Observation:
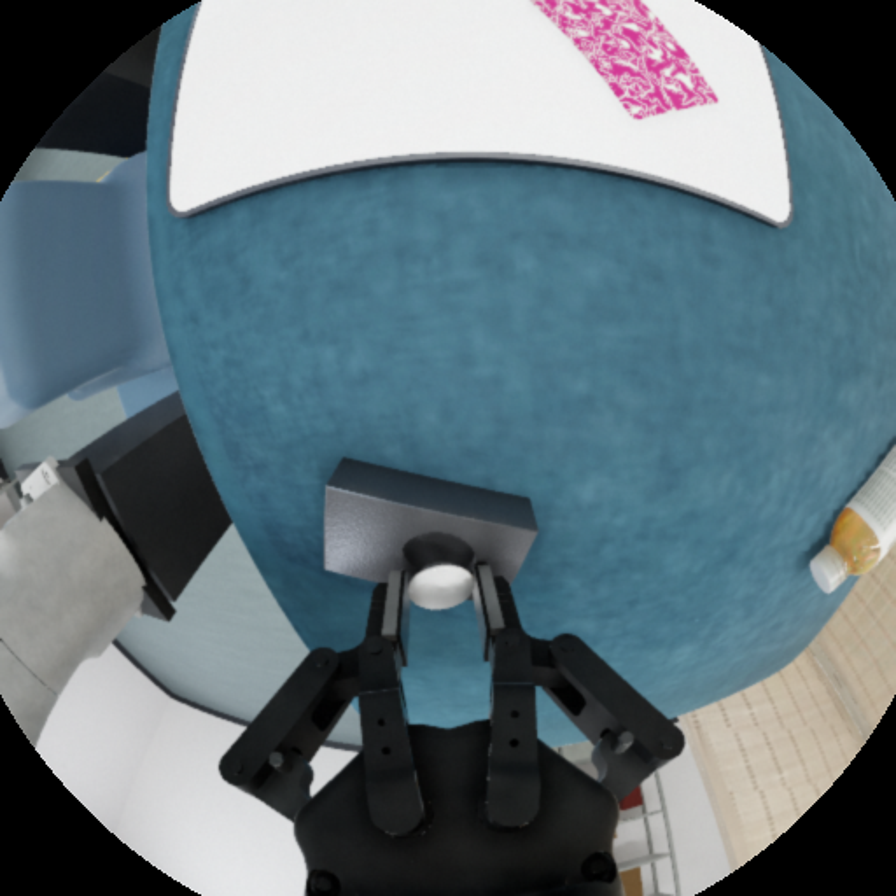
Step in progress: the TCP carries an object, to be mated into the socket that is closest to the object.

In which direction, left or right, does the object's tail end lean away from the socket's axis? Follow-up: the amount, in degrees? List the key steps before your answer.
Leading end at [439, 576]
10 mm back along its center line: [442, 593]
If it were straight, that would be at [437, 593]
The difference has a component of 4.6 px right
At about 2.4 px/mm, that's 4.6 / 2.4 = 1.9 mm
Its tail end leans asin(1.9 / 10) = 11° that way, so its leading end points left
=> right, 11°
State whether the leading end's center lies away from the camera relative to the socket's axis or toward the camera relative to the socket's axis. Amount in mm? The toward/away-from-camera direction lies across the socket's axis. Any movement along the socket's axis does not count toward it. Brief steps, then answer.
Leading end at [439, 576], socket at [437, 560]
Gap along the axis ≈ 4.8 mm
Pushed straight in, it lands at [439, 568]
Its miss has a component of 7.9 px away from the camera
Scale that way ≈ 1.54 px/mm
Offset = 7.9 / 1.54 = 5.1 mm
=> away, 5.1 mm
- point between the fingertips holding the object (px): [441, 592]
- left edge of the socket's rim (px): [400, 557]
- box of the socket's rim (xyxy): [400, 532, 475, 584]
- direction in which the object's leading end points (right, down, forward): [-0.15, -0.45, 0.88]
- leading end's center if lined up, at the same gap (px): [437, 568]
